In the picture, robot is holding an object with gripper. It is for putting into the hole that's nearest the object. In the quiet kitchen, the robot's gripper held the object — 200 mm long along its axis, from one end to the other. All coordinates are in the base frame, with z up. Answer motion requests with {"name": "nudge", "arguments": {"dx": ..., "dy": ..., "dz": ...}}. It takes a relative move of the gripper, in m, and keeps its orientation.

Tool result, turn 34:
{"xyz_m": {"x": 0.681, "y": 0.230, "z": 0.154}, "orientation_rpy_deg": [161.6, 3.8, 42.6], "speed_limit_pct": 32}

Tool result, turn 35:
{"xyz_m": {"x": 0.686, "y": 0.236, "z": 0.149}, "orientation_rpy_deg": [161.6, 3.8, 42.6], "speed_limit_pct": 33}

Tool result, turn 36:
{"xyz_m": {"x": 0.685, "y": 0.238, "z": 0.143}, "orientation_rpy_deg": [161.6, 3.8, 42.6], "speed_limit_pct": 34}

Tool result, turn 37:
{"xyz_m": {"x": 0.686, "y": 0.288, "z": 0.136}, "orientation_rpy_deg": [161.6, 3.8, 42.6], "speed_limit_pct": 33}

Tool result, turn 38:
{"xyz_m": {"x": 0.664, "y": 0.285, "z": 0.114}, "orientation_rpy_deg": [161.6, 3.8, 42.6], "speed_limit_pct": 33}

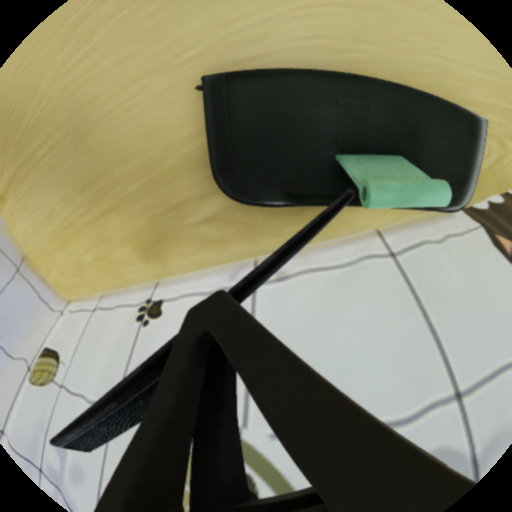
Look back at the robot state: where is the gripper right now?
{"x": 0.664, "y": 0.285, "z": 0.114}
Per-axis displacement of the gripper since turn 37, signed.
{"x": -0.022, "y": -0.003, "z": -0.022}
